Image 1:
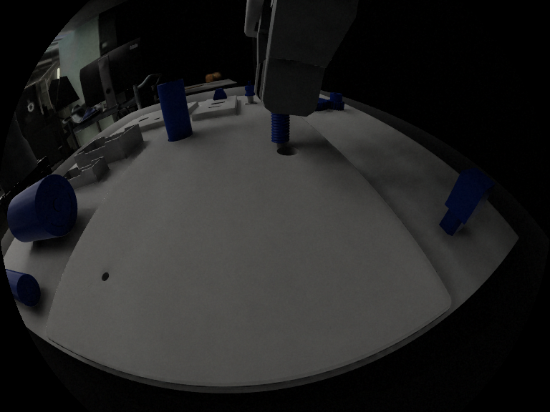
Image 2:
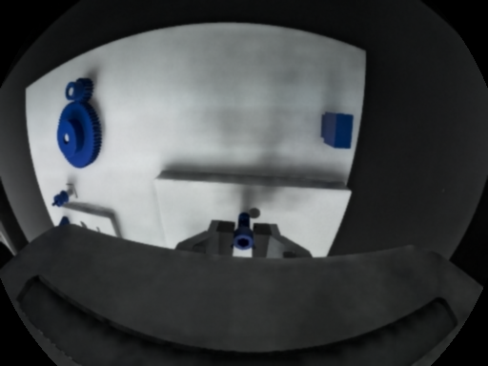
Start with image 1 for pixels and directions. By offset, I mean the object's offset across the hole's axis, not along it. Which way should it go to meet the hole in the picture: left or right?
Right
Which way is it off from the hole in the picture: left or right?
Left
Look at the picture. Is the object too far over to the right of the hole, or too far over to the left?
left
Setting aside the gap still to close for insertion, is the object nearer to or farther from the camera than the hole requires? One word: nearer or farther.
farther
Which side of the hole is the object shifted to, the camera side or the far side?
The far side, 6.7 mm.
